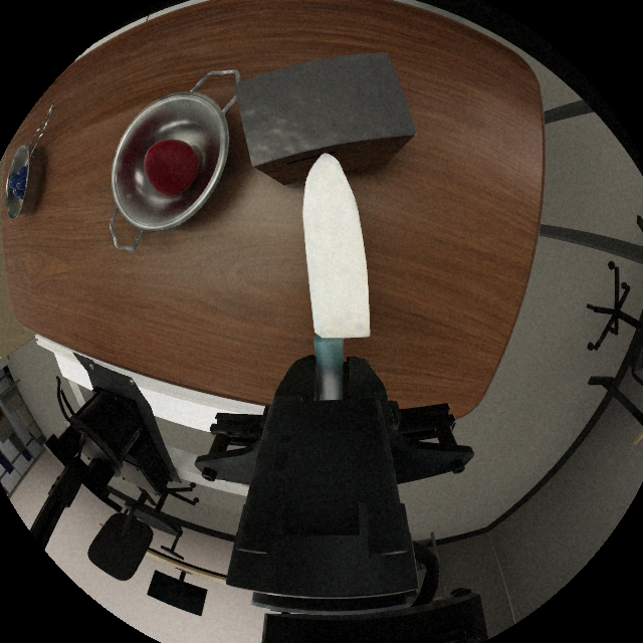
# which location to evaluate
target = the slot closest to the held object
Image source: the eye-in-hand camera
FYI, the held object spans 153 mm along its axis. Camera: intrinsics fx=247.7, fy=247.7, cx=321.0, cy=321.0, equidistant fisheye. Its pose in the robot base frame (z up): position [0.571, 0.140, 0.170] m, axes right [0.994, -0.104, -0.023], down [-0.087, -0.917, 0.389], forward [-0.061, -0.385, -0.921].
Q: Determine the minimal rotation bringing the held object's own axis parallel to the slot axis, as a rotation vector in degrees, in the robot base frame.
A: [0, 0, 9]
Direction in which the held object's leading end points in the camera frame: [-0.07, -0.92, -0.38]
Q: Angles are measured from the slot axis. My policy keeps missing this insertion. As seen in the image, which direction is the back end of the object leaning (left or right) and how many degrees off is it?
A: Left, 9 degrees
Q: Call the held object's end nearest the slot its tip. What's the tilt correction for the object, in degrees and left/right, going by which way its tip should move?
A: 9° left
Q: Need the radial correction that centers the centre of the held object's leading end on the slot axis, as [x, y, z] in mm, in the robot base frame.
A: [-6.5, -0.8, -9.5]
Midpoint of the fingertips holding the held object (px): x=330, y=370
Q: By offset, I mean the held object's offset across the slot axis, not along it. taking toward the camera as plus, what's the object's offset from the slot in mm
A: +9.3 mm
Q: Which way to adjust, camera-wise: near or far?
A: Far.
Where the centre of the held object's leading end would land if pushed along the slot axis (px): x=324, y=148
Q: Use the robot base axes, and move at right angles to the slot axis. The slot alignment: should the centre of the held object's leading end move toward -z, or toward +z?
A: -z
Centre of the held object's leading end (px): x=325, y=153
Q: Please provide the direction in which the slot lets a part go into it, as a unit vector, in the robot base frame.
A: [-0.12, 0.99, 0.00]
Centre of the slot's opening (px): x=310, y=157
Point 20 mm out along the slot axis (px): x=320, y=197
